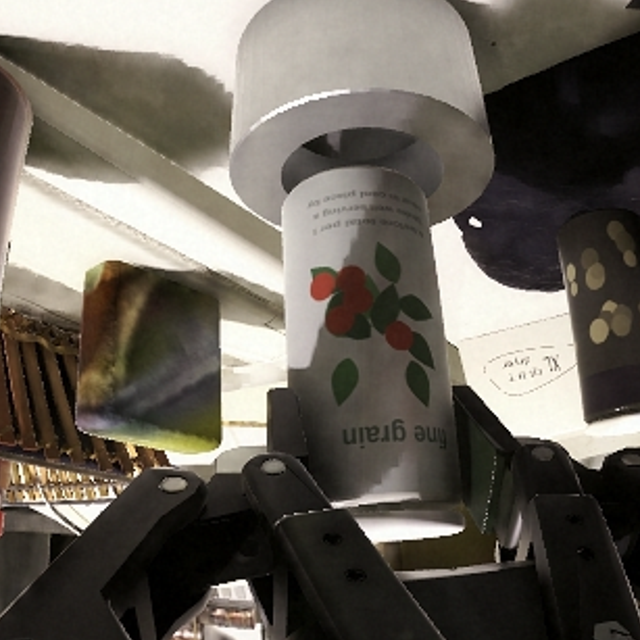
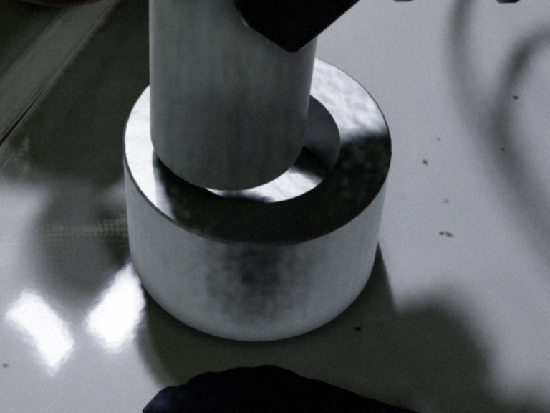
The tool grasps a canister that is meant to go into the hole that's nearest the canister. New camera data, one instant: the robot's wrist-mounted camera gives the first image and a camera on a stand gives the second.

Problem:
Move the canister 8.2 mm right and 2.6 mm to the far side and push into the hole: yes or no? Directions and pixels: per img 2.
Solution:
Yes. It's already straight, so go ahead.
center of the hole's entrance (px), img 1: [362, 177]
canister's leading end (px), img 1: [354, 203]
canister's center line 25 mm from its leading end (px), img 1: [359, 282]
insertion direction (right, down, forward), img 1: [0.01, -0.92, 0.40]
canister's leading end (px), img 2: [227, 136]
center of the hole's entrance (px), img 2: [257, 138]
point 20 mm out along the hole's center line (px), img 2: [260, 88]
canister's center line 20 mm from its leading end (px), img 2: [230, 85]
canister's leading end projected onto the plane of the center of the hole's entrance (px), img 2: [227, 144]
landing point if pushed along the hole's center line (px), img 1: [353, 193]
